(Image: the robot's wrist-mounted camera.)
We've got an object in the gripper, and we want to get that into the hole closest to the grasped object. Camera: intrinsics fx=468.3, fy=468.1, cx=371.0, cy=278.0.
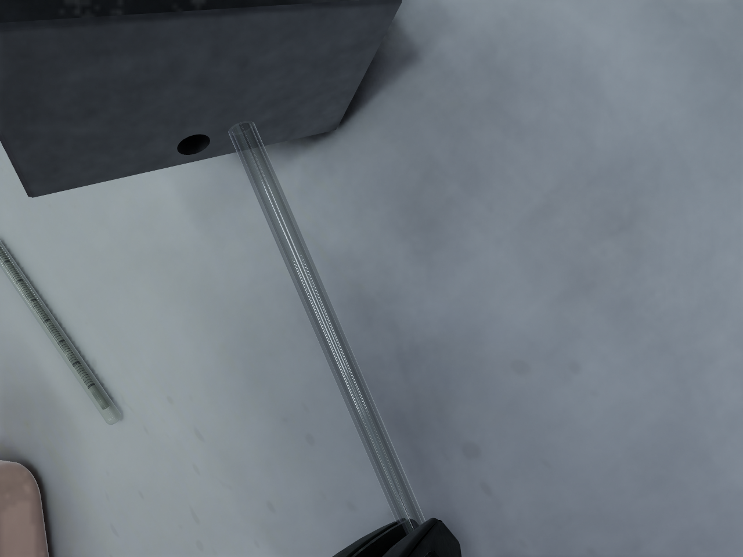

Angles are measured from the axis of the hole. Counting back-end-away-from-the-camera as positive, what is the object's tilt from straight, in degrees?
8 degrees
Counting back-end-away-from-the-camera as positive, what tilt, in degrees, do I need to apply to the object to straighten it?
-8 degrees
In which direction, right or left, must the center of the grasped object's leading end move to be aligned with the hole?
left
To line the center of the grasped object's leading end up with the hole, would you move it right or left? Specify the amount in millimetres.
12.1 mm left
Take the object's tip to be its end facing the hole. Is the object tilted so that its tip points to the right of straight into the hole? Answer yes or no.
yes
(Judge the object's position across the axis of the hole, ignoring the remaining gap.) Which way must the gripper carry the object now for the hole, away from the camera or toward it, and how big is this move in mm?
Away from the camera, 3.2 mm.
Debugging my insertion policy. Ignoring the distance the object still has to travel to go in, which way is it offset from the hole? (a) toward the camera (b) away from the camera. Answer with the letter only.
a
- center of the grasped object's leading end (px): (241, 128)
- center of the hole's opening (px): (193, 144)
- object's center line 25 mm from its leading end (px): (281, 222)
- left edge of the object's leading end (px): (228, 132)
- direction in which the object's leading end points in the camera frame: [-0.40, -0.92, 0.02]
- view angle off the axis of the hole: 59°
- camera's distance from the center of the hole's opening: 12.8 cm
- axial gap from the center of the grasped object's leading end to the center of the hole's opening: 2.7 mm
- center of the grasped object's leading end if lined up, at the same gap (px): (198, 154)
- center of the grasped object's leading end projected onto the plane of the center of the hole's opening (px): (236, 118)
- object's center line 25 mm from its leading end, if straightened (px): (286, 216)
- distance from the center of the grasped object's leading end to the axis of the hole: 12.5 mm
